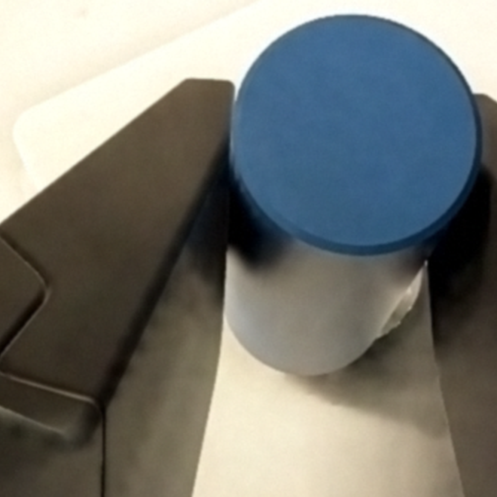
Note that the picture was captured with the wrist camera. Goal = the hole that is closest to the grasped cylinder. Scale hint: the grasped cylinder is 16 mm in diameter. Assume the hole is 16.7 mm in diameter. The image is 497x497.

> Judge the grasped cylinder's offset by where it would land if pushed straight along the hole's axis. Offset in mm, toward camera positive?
5 mm
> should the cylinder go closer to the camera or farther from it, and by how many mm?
farther from the camera, 5 mm
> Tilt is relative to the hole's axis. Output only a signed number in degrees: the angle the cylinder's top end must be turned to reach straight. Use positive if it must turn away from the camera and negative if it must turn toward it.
5
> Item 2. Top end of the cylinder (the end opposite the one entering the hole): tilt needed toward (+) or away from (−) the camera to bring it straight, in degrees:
-5°
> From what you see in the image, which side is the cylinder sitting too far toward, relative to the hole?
The left
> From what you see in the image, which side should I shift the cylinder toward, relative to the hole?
The right
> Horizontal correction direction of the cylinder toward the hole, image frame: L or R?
R
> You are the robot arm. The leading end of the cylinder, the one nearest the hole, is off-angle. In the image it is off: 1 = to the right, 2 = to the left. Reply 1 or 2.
2
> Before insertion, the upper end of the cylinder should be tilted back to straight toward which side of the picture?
Left
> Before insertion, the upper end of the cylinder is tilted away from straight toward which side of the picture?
Right
